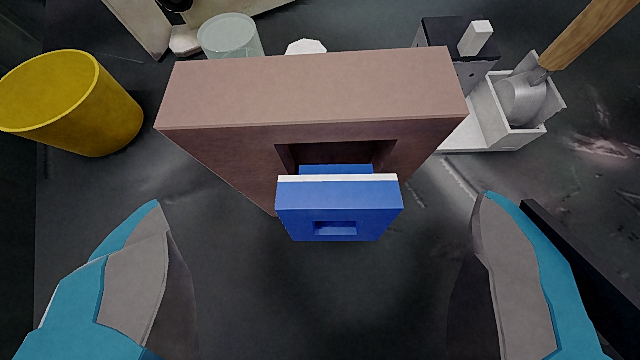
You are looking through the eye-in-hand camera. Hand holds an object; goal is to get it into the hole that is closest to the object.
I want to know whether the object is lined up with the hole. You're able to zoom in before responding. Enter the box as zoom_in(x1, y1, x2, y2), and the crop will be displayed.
zoom_in(240, 60, 500, 320)
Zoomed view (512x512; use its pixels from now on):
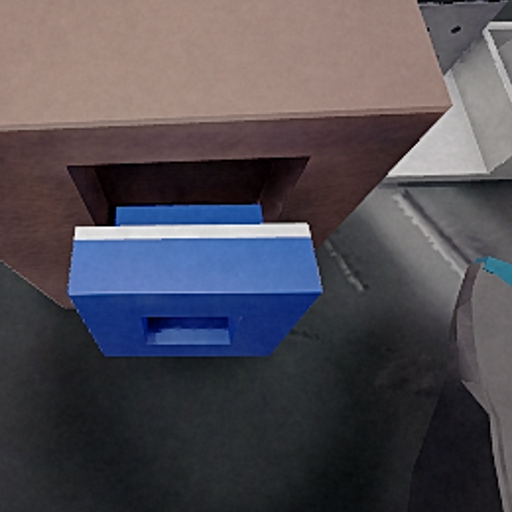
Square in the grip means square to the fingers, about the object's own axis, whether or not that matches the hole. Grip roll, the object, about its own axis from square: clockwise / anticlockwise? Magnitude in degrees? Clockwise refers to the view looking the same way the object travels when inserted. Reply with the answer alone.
Clockwise, 1 degree
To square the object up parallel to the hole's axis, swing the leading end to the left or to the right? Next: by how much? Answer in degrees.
0 degrees
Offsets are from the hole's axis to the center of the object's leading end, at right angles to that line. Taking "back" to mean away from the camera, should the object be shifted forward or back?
forward
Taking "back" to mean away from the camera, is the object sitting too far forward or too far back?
too far back
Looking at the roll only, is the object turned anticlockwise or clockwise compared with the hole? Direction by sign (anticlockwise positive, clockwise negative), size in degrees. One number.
-1
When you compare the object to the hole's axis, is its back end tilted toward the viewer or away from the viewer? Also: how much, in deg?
Toward, 9 degrees
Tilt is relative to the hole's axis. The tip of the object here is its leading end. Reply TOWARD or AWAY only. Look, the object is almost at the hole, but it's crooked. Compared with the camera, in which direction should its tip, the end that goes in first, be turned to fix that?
TOWARD
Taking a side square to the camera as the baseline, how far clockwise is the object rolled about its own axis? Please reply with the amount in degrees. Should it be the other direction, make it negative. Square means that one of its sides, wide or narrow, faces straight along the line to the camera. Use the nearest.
+3
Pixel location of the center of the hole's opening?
(185, 212)
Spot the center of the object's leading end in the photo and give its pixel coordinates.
(186, 240)
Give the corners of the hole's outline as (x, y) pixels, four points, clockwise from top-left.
(65, 165), (311, 156), (263, 243), (106, 247)
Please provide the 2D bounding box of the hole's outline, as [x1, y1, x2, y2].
[65, 156, 311, 247]
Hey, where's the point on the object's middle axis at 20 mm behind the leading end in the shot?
(188, 318)
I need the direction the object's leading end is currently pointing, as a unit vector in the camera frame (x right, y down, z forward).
[0.00, -0.86, 0.50]
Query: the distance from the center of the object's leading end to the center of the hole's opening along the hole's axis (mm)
4.3 mm
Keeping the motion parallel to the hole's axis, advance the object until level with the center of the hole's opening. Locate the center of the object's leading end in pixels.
(185, 224)
